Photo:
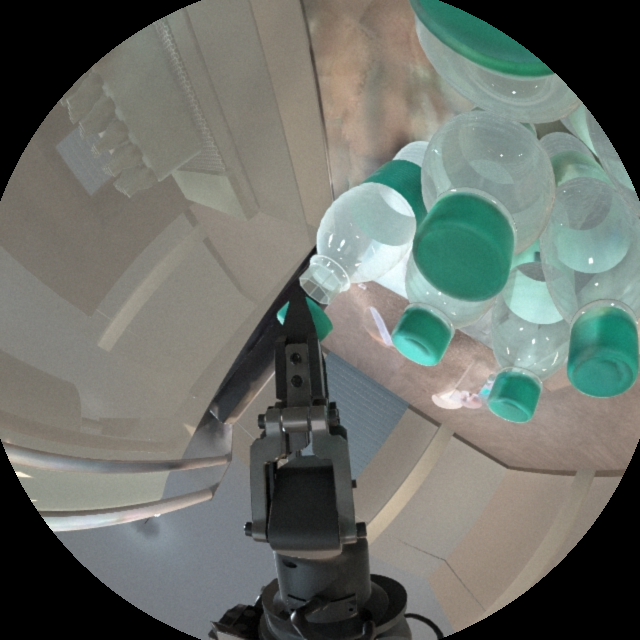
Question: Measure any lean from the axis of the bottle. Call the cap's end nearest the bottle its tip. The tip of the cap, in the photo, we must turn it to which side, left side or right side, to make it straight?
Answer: left

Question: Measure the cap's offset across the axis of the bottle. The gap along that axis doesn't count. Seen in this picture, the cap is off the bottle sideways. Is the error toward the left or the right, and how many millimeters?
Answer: Toward the right, 8 mm

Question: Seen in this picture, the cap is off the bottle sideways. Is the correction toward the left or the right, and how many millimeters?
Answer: Toward the left, 8 mm

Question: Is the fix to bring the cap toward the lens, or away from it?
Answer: Away from the lens, 4 mm.
